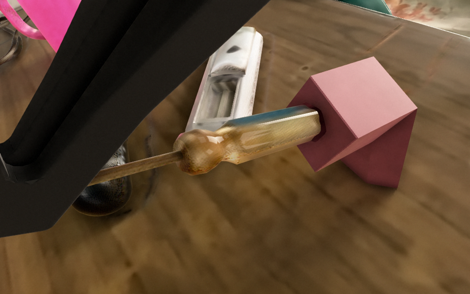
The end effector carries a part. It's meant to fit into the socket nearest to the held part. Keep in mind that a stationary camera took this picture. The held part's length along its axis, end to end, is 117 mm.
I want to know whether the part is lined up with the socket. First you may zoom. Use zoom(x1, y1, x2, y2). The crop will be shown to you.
zoom(190, 60, 360, 230)
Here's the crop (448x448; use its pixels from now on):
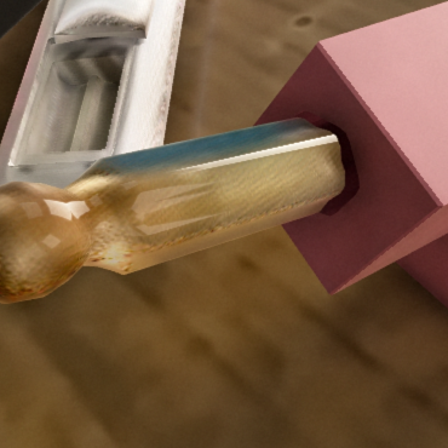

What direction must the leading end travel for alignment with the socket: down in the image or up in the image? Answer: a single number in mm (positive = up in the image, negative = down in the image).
-0.1

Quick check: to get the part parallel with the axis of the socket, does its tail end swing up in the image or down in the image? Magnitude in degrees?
5° down

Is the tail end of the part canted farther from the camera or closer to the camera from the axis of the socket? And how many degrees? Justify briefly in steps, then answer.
If it were straight, the part would be seen about 46° from end-on
It's seen about 39° from end-on
Its tail end leans 46 - 39 = 7° closer to the camera, so its leading end points farther from the camera
=> 7° closer

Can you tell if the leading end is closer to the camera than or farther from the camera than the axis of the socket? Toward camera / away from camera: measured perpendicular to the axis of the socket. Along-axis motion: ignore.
closer

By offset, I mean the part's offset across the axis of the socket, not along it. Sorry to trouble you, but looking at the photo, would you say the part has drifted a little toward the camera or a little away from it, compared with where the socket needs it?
toward

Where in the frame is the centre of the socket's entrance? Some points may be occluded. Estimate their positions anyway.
[316, 163]

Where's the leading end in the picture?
[318, 162]

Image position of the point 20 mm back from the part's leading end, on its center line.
[220, 188]

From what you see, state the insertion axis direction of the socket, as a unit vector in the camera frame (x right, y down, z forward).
[0.80, -0.32, 0.51]

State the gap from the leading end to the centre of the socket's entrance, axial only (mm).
1.5

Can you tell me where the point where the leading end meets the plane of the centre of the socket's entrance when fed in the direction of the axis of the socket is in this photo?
[326, 159]
